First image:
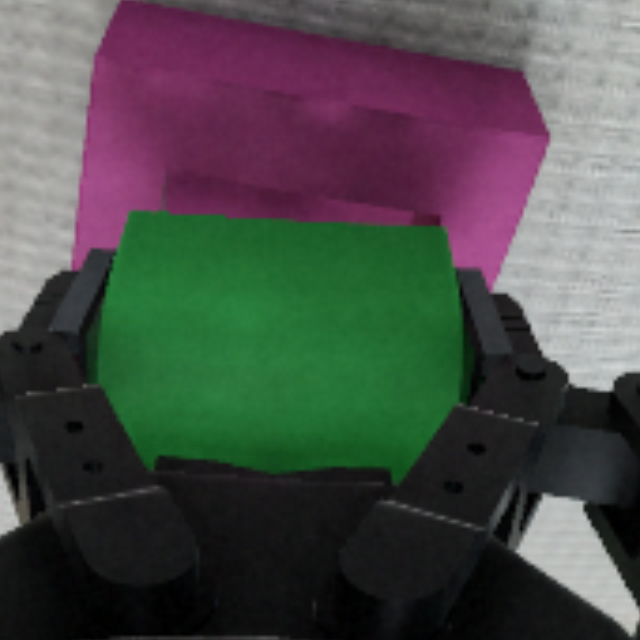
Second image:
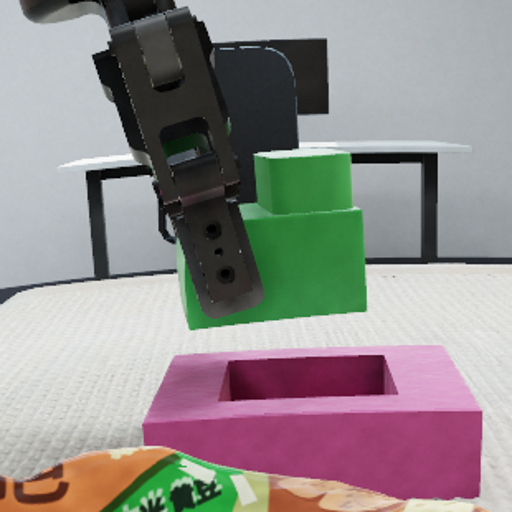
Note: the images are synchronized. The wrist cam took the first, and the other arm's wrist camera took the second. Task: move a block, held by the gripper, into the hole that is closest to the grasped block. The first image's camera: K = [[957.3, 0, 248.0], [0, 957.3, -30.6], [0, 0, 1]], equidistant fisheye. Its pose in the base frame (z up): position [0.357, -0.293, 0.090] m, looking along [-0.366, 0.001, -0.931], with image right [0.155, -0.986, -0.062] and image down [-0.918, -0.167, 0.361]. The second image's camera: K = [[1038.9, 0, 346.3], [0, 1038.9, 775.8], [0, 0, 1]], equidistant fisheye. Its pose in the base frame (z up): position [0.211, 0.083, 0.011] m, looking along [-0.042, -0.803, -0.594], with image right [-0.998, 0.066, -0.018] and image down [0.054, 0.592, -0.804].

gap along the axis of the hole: 29 mm
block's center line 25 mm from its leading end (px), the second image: (262, 240)
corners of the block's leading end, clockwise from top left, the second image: (180, 301), (335, 284), (368, 311), (189, 330)
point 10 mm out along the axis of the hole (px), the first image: (277, 326)
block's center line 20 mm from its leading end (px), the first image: (276, 404)
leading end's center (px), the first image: (280, 339)
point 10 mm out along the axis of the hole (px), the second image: (306, 351)
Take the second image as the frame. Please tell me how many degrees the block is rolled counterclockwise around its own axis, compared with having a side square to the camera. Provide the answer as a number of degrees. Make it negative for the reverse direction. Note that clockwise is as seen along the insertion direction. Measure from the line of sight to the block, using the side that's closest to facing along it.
6
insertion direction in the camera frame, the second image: [0.02, 0.80, 0.59]
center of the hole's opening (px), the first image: (279, 299)
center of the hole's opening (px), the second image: (307, 375)
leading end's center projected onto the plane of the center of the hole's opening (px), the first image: (284, 256)
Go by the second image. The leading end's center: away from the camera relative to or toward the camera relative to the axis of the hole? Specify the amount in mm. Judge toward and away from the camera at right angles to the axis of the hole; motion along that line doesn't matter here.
1 mm toward
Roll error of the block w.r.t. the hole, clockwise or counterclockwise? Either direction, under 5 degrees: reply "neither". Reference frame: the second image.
counterclockwise
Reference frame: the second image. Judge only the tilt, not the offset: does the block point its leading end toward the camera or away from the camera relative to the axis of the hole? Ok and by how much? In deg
0 degrees
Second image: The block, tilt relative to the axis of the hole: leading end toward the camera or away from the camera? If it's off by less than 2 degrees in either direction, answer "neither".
neither
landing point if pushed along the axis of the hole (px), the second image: (271, 378)
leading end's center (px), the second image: (268, 304)
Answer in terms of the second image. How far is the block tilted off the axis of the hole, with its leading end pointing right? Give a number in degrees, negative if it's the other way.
2
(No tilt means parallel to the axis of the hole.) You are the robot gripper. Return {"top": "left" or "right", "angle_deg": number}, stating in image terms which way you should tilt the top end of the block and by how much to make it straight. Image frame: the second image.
{"top": "right", "angle_deg": 2}
